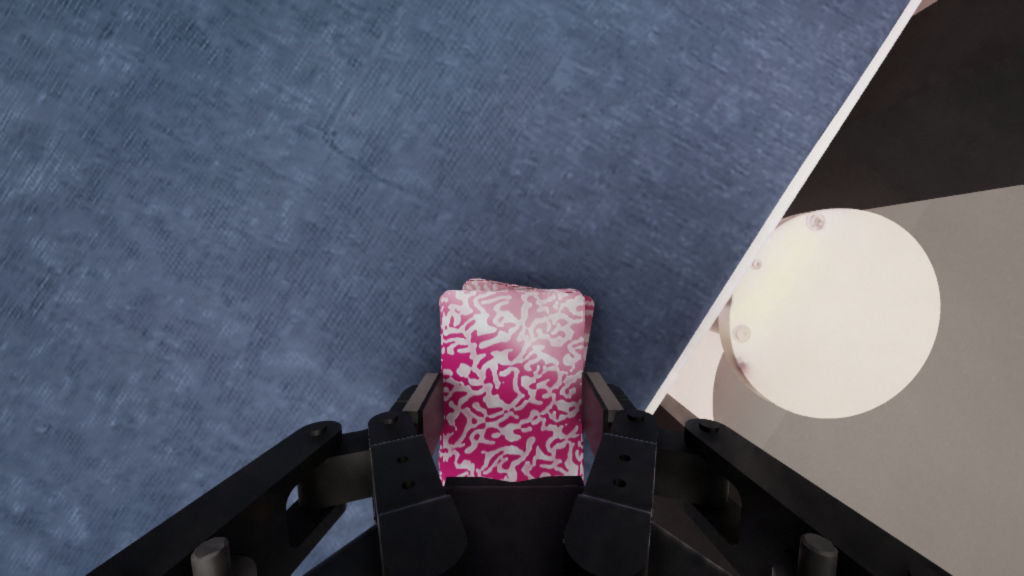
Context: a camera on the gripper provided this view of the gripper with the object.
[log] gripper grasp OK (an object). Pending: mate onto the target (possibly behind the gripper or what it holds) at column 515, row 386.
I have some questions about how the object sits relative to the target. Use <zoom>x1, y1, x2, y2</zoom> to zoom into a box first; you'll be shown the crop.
<zoom>370, 220, 710, 560</zoom>
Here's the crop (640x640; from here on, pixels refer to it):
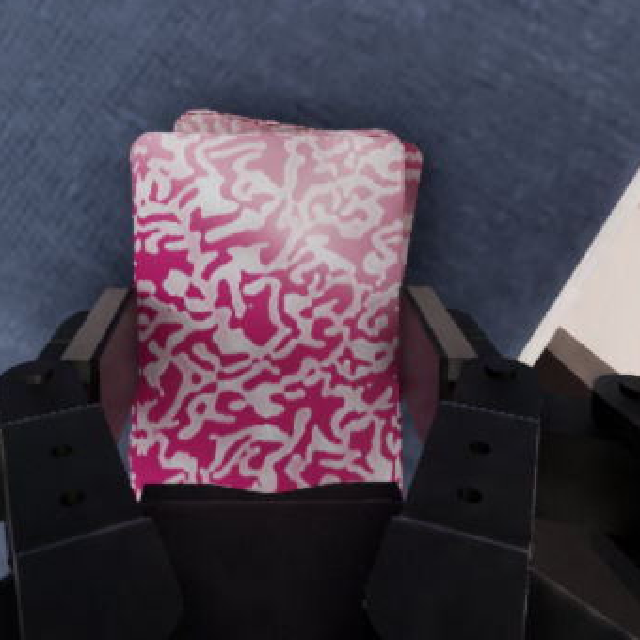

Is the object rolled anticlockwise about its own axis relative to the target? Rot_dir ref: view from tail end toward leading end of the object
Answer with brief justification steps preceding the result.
Across its leading end, its midline runs from (142, 329) to (402, 321)
Matched to the target, that would run from (143, 306) to (400, 343)
So it's rolled about 10° anticlockwise
Answer: Yes

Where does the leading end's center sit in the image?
(272, 325)

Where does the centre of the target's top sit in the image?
(273, 313)

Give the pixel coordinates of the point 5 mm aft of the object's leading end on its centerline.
(272, 333)

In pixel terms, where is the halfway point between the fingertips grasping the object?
(268, 334)

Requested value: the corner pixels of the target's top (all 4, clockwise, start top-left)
(176, 110), (426, 147), (367, 509), (124, 476)

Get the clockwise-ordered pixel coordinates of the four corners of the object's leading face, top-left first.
(134, 134), (398, 126), (404, 508), (149, 516)

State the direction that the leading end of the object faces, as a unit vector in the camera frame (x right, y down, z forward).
[-0.01, -0.06, 1.00]

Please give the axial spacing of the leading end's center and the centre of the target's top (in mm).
6.2

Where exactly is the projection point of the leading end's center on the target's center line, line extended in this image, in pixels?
(274, 322)

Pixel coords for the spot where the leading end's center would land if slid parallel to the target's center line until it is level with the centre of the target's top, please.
(271, 316)
